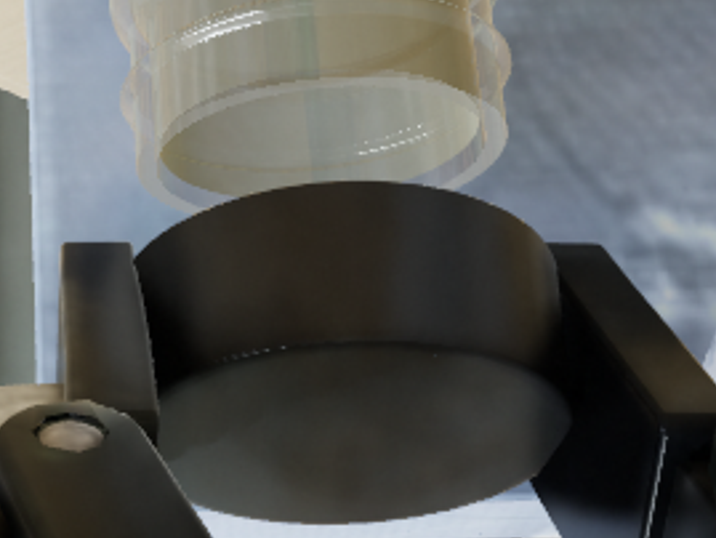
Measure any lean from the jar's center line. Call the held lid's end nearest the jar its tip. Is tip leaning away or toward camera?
away
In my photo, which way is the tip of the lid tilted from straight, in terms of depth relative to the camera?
Away from the camera
